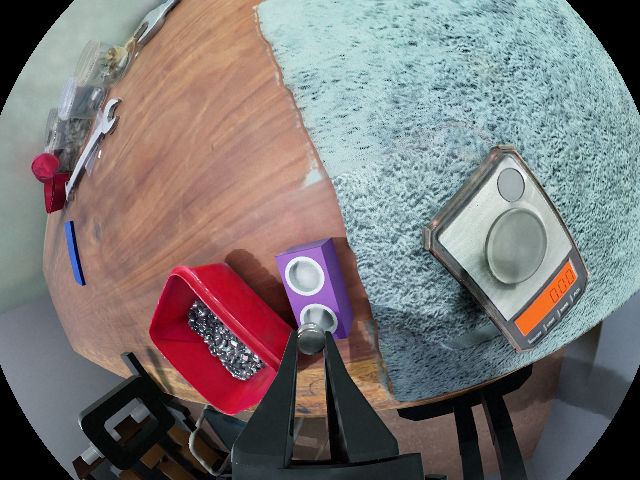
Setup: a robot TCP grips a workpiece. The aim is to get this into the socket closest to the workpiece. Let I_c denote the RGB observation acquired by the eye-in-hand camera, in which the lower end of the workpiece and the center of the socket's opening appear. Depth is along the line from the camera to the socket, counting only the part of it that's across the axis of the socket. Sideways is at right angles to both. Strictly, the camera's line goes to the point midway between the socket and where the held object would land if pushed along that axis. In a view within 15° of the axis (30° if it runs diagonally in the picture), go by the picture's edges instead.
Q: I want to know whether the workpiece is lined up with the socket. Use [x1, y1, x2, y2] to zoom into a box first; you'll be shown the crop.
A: [260, 270, 360, 370]
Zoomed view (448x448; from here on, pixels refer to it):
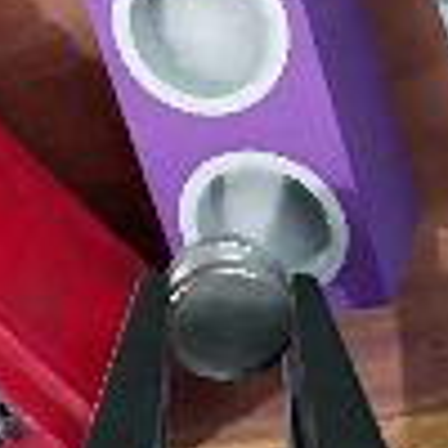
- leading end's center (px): [226, 287]
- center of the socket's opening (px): [261, 228]
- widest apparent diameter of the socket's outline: 141 px
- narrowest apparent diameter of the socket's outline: 113 px
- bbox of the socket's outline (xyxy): [195, 166, 330, 286]
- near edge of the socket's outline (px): [290, 177]
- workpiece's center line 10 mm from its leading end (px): [228, 324]
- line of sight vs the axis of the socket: 35°
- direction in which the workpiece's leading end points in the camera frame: [-0.06, -0.11, 0.99]
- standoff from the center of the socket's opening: 15 mm
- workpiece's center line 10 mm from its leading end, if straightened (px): [202, 328]
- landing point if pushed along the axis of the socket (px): [259, 230]
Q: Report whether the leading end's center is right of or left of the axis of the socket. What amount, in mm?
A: 0 mm
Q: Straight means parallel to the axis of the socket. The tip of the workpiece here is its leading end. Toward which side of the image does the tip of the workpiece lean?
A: Left
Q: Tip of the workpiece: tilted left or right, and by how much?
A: Left by 15°
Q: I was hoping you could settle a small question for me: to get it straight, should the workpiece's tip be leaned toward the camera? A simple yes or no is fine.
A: Yes
